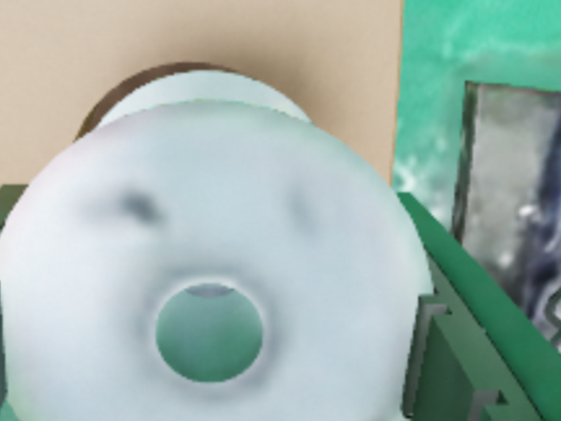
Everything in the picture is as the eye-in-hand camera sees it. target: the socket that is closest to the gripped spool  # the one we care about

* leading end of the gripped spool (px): [206, 203]
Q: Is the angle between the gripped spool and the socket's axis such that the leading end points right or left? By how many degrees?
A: 1 degree right
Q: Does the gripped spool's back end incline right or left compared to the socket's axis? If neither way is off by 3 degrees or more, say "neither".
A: neither
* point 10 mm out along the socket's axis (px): [191, 200]
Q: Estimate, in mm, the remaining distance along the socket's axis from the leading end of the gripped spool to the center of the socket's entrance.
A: Hard to tell when looking along the axis: about 9 to 23 mm. A look from the side would settle it.
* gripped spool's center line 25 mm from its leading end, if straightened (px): [212, 253]
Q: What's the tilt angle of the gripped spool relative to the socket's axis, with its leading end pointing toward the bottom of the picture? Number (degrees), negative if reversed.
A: 4
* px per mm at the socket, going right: 5.8
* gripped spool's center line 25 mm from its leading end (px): [209, 241]
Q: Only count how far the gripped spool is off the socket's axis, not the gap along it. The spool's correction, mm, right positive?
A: -2.4 mm
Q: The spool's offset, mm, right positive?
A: 2.4 mm
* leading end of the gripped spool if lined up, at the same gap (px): [191, 204]
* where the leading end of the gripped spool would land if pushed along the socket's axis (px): [204, 185]
